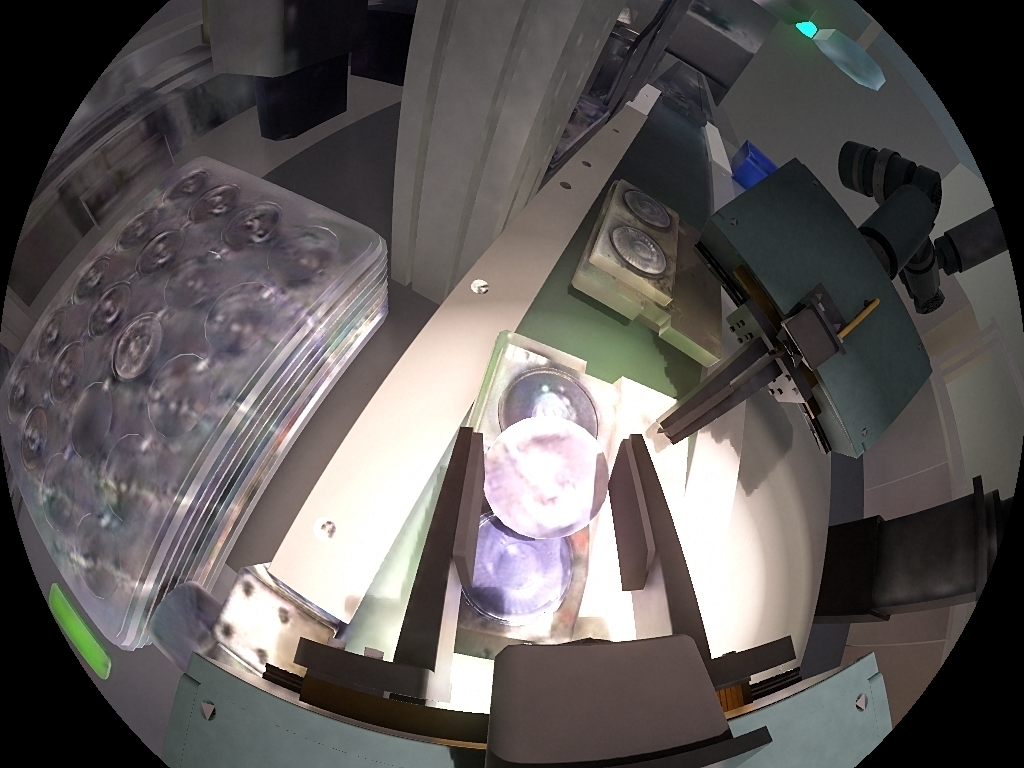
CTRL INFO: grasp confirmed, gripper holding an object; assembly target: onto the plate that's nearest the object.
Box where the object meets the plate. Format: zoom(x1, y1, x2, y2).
zoom(270, 168, 870, 768)
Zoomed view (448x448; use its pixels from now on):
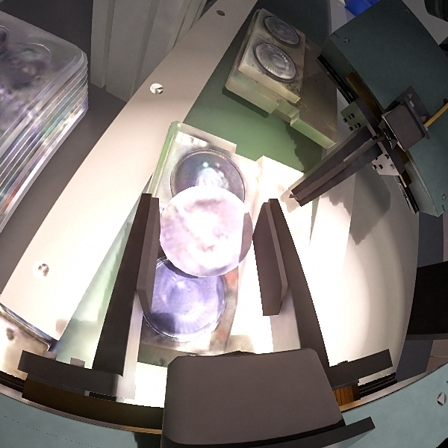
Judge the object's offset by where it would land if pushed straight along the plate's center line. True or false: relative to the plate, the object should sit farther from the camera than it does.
True
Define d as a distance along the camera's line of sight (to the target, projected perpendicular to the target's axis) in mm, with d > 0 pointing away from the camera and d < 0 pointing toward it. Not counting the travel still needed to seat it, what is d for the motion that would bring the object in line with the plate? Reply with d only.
4
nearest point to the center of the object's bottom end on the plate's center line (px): (216,235)
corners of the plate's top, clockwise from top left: (175,129), (261,163), (225,357), (112,336)
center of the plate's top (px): (200,241)
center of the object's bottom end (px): (206,229)
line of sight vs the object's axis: 12.4°
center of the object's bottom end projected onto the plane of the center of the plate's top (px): (191,236)
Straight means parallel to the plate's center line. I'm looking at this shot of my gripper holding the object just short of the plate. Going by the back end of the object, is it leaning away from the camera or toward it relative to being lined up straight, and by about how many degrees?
Toward the camera, 14.6°
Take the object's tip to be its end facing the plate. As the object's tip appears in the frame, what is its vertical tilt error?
Tip tilted down
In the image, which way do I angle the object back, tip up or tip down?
Tip up
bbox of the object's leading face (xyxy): [158, 185, 253, 277]
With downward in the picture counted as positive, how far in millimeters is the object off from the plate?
-4 mm
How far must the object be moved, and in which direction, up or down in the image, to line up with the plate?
4 mm down
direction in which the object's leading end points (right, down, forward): [0.01, 0.44, 0.90]
